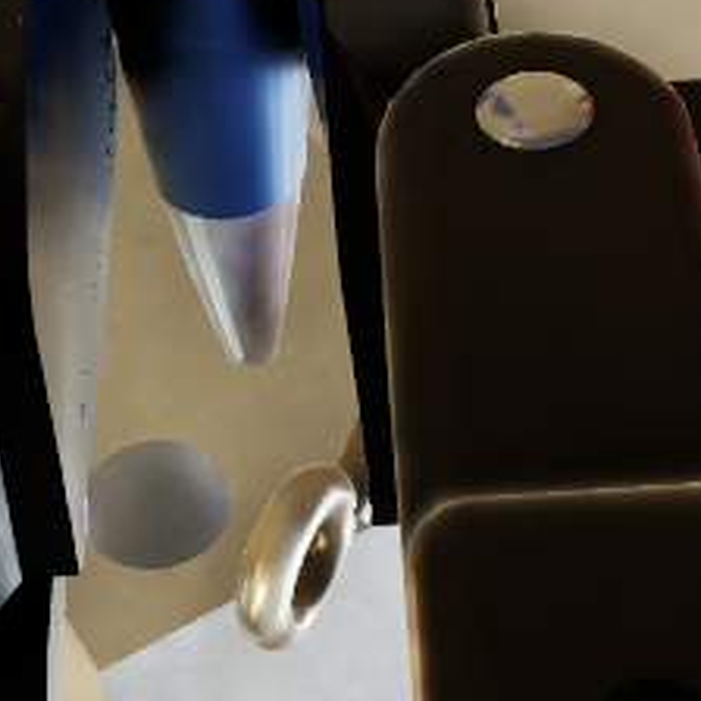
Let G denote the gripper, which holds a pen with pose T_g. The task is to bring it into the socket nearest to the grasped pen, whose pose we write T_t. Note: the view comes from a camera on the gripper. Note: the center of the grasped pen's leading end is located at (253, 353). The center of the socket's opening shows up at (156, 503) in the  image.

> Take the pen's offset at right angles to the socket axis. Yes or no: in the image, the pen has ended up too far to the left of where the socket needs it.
No

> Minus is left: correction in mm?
-8 mm

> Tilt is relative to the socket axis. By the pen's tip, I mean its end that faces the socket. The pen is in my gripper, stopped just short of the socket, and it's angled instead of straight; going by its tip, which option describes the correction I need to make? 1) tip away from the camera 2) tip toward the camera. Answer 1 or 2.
1

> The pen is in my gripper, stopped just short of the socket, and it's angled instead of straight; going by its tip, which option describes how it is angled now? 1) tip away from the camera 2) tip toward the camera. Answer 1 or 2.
2

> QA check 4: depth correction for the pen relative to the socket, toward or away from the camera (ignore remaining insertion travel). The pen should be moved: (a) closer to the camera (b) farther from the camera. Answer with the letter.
b

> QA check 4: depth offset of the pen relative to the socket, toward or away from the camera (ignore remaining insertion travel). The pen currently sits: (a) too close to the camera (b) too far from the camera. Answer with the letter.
a

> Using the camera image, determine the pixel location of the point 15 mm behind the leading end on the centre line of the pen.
(228, 168)

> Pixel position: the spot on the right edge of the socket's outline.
(232, 489)

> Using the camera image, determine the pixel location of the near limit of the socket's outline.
(166, 568)

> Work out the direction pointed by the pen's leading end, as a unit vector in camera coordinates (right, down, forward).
[0.09, 0.72, 0.69]

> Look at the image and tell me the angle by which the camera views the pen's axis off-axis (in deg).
43°

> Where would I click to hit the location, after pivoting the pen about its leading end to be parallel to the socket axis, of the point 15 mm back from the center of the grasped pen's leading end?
(229, 187)

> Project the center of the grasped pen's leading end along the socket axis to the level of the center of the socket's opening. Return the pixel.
(279, 540)

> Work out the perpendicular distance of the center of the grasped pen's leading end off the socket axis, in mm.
9 mm
